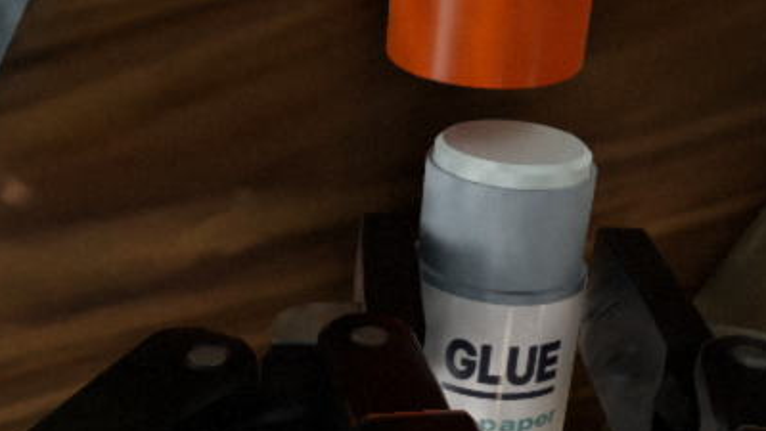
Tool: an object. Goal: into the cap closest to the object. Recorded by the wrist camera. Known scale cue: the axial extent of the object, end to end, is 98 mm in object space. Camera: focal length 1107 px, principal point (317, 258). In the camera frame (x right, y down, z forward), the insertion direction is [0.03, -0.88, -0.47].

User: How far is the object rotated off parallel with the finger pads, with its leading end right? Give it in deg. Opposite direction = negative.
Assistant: -1
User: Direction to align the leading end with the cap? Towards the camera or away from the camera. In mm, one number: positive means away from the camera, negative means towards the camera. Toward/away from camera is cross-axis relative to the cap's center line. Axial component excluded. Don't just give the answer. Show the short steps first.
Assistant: Leading end at (513, 140), cap at (483, 56)
Gap along the axis ≈ 11.6 mm
Pushed straight in, it lands at (523, 61)
Its miss has a component of 1.7 px towards the camera
Scale that way ≈ 2.17 px/mm
Offset = 1.7 / 2.17 = 0.8 mm
Answer: 0.8
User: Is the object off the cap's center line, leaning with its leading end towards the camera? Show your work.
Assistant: Leading end at (513, 140)
30 mm back along its center line: (490, 325)
If it were straight, that would be at (492, 319)
The difference has a component of 6.6 px towards the camera
At about 3.28 px/mm, that's 6.6 / 3.28 = 2.0 mm
Its rear end leans asin(2.0 / 30) = 4° that way, so its leading end points away from the camera
Answer: No
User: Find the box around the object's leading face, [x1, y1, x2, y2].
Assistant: [436, 116, 593, 166]
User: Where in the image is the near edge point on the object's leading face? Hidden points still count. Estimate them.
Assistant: (512, 165)
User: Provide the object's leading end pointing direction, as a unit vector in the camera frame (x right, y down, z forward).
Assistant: [0.05, -0.91, -0.41]
